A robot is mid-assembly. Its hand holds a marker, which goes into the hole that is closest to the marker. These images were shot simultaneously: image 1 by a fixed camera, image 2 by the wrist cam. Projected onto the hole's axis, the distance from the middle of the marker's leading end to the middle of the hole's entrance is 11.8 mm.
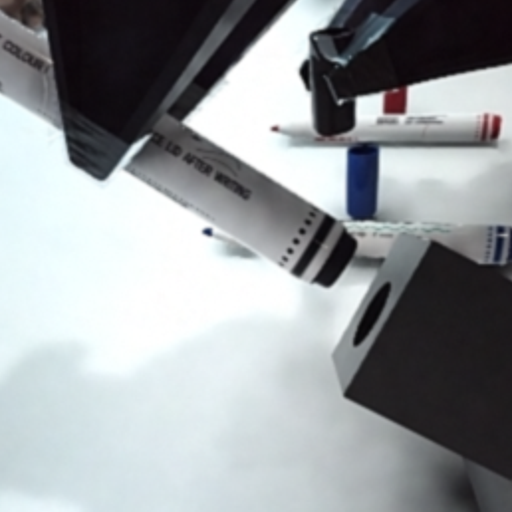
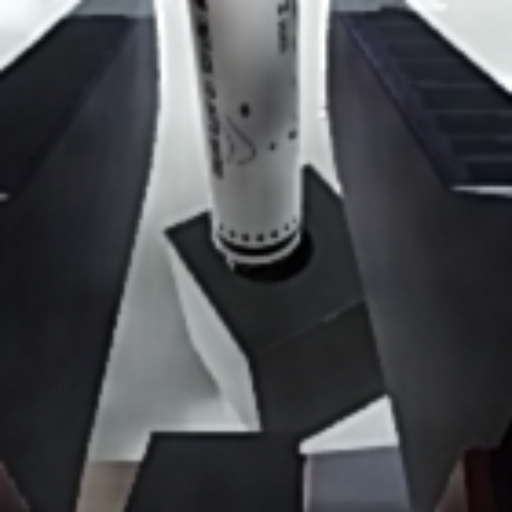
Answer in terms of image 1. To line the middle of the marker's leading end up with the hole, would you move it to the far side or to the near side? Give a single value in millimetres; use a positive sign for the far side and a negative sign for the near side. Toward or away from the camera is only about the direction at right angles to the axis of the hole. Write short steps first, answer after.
Image 1: leading end at (343, 266), hole at (371, 314)
Image 2: leading end at (257, 245), hole at (270, 249)
Let g be the gap along the axis, d the offset away from image 1's camera, and s the offset downward in image 1
s ≈ -6.7 mm
In image 1 it looks 10.3 mm out along the axis: 0.98 g + 0.2 d = 10.3
In image 2 it looks -2.1 mm across the axis (right is positive): 0.88 d - 0.47 s = -2.1
Solving: g = 11.7 mm, d = -6.0 mm
Answer: 6.0

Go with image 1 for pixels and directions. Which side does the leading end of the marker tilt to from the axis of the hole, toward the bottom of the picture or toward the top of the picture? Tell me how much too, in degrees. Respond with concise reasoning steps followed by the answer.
Leading end at (343, 266)
50 mm back along its center line: (148, 144)
If it were straight, that would be at (138, 161)
The difference has a component of 19.5 px toward the top of the picture
At about 4.76 px/mm, that's 19.5 / 4.76 = 4.1 mm
Its rear end leans asin(4.1 / 50) = 5° that way, so its leading end points toward the bottom of the picture
Answer: down, 5°
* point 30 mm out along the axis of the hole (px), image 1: (256, 255)
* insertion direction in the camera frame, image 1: [0.89, 0.45, 0.05]
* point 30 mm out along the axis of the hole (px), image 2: (254, 136)
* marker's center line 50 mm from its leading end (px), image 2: (244, 23)
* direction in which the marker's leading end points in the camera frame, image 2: [0.07, 0.78, 0.62]
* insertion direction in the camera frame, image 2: [0.13, 0.81, 0.57]
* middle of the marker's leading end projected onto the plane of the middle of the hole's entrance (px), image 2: (263, 285)
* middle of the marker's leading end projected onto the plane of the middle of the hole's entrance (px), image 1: (390, 290)

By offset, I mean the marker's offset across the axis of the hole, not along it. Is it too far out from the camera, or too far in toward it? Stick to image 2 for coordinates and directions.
Too far in toward the camera, 8.7 mm.

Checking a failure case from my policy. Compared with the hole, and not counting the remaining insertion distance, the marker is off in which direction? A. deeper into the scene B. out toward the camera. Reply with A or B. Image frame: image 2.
B
